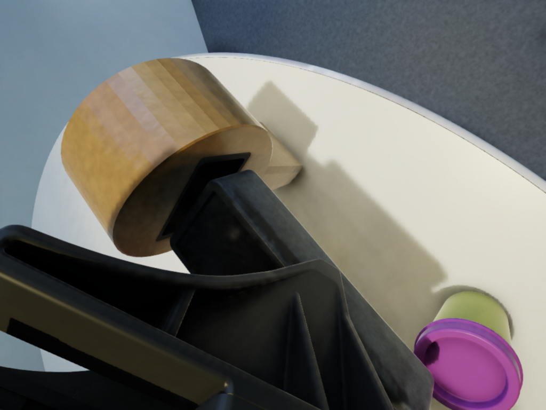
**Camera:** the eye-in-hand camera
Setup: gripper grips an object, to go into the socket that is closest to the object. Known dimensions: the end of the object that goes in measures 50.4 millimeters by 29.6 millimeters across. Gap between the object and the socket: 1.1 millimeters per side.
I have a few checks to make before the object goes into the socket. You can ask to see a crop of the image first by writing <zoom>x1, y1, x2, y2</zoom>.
<zoom>90, 90, 310, 310</zoom>
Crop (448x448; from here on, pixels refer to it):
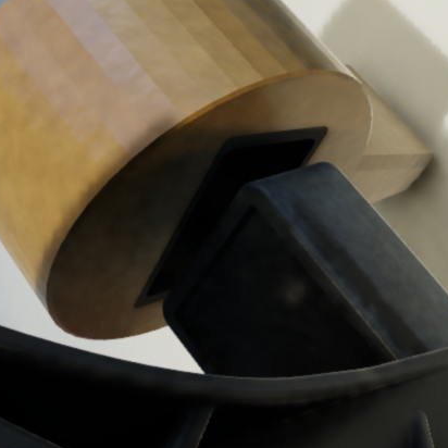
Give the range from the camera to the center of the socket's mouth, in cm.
18.1 cm
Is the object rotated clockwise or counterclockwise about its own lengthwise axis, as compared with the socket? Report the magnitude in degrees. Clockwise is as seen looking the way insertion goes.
0°
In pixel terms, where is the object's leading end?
[240, 230]
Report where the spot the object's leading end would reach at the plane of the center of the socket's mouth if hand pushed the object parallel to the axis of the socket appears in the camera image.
[221, 207]
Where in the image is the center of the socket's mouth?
[230, 218]
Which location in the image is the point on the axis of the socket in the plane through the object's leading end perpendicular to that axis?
[248, 240]
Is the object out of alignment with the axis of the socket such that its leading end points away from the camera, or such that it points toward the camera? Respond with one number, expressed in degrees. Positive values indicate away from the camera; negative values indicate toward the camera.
-5
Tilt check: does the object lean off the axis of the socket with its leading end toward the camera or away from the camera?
toward
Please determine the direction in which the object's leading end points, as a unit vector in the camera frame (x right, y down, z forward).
[-0.65, -0.74, 0.19]
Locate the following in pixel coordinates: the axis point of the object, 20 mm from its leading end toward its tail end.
[291, 293]
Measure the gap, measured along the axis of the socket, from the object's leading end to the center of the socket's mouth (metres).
0.0079
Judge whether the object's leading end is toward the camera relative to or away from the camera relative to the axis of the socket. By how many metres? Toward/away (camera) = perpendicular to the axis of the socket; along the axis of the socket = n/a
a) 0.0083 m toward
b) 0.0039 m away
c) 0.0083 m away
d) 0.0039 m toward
a
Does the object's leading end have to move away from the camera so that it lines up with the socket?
yes
